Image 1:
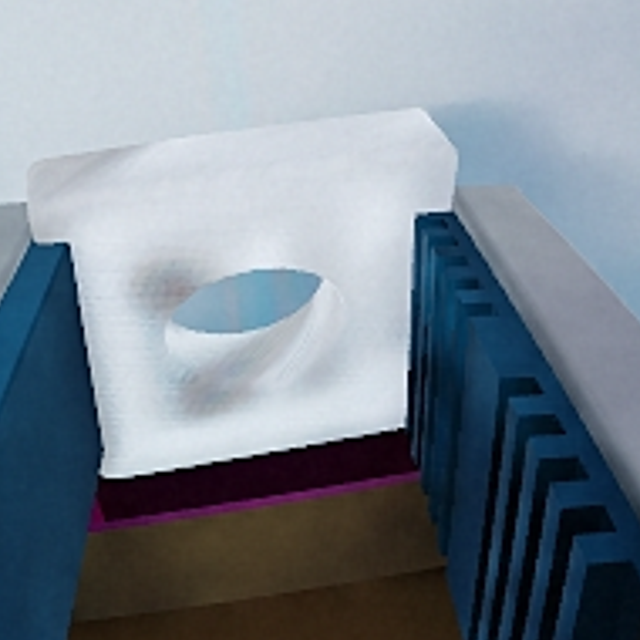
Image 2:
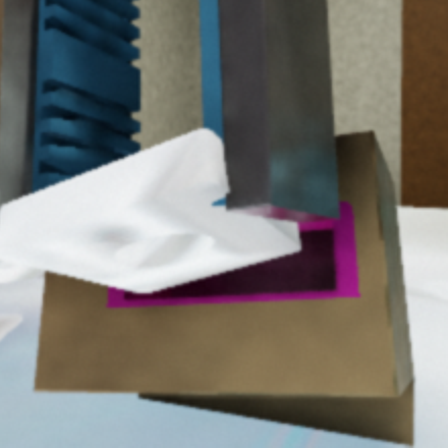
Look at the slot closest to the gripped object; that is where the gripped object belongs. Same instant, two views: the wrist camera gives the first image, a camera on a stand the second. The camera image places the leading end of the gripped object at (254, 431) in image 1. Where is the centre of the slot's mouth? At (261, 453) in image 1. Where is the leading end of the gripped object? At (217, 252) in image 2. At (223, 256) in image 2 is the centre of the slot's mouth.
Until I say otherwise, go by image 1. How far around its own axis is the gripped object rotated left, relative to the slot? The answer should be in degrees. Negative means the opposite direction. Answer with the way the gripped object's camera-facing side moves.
-9
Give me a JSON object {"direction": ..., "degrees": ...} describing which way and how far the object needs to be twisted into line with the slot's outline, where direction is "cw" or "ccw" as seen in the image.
{"direction": "cw", "degrees": 9}
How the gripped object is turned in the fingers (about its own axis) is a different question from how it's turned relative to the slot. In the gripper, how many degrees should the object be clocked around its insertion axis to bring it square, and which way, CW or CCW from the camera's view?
11° CW
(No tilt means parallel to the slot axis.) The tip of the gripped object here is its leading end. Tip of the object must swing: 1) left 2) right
2
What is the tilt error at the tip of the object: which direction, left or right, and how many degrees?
Left, 7°
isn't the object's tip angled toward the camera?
no
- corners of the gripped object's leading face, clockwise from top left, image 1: (91, 432), (394, 380), (418, 429), (99, 485)
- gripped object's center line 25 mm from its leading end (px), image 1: (244, 199)
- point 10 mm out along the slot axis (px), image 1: (242, 367)
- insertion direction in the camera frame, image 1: [0.20, 0.83, 0.51]
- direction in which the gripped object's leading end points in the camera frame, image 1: [0.06, 0.78, 0.62]
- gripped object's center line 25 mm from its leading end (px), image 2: (114, 205)
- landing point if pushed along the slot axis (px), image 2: (224, 254)
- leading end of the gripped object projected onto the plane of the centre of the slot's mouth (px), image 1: (259, 456)
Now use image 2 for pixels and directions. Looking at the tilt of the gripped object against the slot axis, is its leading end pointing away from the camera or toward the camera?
toward
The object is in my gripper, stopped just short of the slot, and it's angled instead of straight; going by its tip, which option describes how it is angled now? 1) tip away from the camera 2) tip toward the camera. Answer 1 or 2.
2
